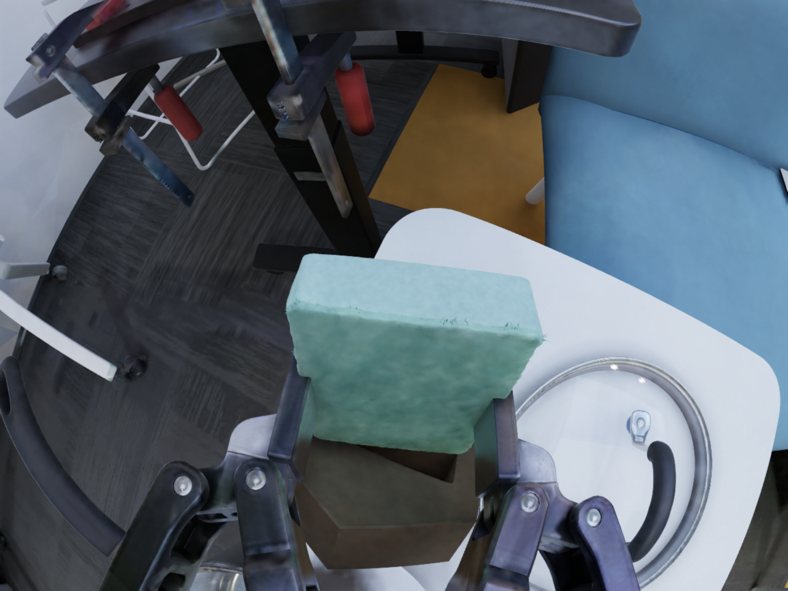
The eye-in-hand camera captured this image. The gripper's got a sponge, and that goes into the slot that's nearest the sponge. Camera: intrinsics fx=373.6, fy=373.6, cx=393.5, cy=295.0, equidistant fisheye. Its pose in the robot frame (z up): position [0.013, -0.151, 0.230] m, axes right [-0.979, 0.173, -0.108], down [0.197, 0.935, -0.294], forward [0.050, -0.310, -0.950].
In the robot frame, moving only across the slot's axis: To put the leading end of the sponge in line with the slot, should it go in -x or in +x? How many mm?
-x, 0.9 mm

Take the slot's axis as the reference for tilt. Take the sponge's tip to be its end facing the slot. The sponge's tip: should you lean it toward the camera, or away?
toward

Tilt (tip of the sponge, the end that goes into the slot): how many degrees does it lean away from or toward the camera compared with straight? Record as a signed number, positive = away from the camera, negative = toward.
29°

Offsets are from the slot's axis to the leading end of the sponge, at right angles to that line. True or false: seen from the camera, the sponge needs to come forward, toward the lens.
False

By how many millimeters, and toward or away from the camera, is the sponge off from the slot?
4.6 mm toward the camera.

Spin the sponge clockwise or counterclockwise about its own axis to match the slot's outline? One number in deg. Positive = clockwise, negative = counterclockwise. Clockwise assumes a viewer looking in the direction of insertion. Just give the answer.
18

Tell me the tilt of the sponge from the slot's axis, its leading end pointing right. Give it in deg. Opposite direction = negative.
2

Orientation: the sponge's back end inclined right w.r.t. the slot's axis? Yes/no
No

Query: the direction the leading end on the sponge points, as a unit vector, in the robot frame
[0.26, 0.40, -0.88]

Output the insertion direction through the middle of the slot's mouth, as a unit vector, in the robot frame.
[0.44, 0.72, -0.54]

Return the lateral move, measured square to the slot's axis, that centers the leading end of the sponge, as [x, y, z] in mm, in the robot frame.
[-0.9, -2.4, -3.9]

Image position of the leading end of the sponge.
(391, 430)

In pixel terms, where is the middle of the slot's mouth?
(387, 442)

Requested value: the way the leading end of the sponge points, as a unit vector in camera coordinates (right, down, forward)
[-0.09, 0.68, 0.72]

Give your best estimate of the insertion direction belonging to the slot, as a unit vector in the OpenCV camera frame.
[-0.25, 0.92, 0.31]

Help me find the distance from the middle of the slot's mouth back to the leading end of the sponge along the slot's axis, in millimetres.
10.9 mm

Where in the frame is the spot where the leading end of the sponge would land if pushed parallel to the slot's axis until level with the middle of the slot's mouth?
(384, 449)

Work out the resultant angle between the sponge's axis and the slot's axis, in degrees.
29°
